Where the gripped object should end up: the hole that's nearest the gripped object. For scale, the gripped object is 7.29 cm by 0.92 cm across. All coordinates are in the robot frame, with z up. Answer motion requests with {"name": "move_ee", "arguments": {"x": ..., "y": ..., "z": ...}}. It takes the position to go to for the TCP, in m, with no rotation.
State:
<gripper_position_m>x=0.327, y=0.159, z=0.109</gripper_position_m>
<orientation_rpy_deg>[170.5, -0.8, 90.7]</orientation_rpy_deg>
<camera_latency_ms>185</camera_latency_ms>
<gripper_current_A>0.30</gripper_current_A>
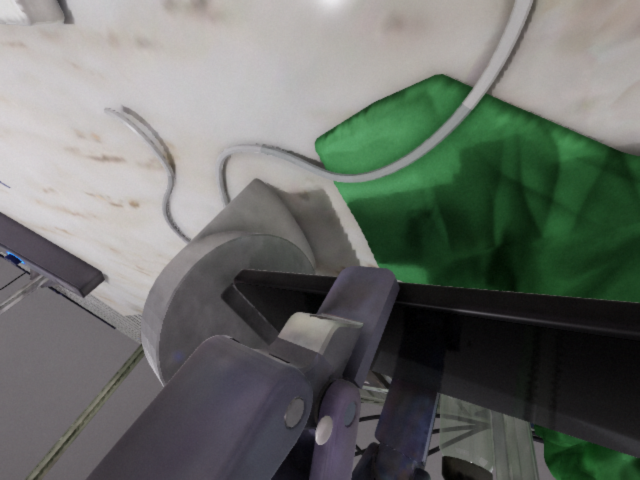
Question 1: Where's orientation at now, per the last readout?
[170.5, -0.8, 90.7]
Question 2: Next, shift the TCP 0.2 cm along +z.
{"name": "move_ee", "arguments": {"x": 0.327, "y": 0.159, "z": 0.111}}
